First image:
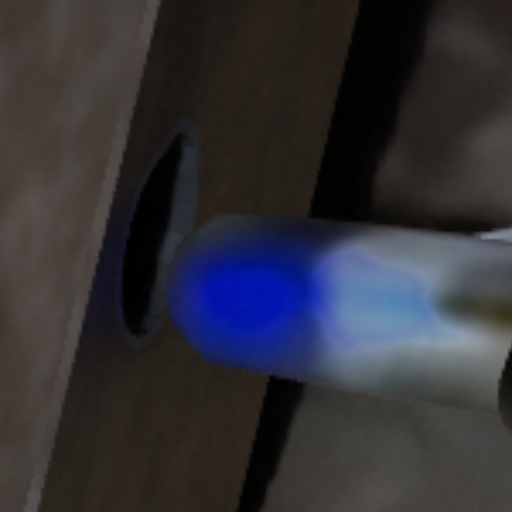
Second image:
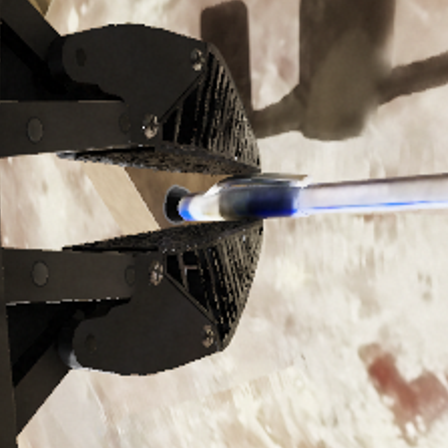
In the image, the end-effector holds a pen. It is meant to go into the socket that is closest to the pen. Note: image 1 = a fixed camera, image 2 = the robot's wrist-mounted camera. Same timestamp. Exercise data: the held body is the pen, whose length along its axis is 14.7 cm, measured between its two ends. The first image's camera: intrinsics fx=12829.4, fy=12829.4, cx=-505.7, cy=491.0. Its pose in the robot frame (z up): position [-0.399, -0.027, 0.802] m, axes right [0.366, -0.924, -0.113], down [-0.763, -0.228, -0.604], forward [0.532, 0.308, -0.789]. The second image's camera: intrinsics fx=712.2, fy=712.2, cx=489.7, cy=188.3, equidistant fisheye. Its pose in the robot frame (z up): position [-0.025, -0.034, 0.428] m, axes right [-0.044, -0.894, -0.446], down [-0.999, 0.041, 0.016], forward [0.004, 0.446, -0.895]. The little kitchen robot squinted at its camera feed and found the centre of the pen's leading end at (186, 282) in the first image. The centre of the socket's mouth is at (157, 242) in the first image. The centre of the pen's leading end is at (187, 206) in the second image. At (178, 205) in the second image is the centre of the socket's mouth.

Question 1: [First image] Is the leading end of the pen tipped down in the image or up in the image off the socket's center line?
down
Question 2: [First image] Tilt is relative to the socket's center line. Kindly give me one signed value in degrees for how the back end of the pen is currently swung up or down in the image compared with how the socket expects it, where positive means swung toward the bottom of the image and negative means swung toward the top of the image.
-5°
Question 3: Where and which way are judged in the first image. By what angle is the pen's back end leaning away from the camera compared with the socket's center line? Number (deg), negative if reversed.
-6
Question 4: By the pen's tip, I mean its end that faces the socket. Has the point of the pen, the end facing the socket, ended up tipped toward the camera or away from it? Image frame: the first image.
Away from it
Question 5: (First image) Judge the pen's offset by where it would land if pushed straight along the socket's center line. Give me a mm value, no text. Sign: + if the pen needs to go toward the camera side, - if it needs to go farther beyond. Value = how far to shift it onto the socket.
1.7
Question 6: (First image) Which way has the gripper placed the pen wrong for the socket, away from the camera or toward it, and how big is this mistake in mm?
Away from the camera, 1.7 mm.
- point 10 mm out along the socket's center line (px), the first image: (340, 286)
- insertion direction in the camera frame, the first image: [-0.92, -0.23, 0.31]
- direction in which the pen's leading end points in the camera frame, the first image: [-0.90, -0.14, 0.40]
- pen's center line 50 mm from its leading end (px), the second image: (285, 201)
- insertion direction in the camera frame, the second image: [-0.89, 0.04, 0.45]
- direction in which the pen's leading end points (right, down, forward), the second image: [-0.83, 0.05, 0.56]
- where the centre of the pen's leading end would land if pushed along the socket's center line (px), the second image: (184, 206)
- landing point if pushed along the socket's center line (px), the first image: (158, 276)
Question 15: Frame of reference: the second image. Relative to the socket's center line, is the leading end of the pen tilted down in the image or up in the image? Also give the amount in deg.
0 degrees
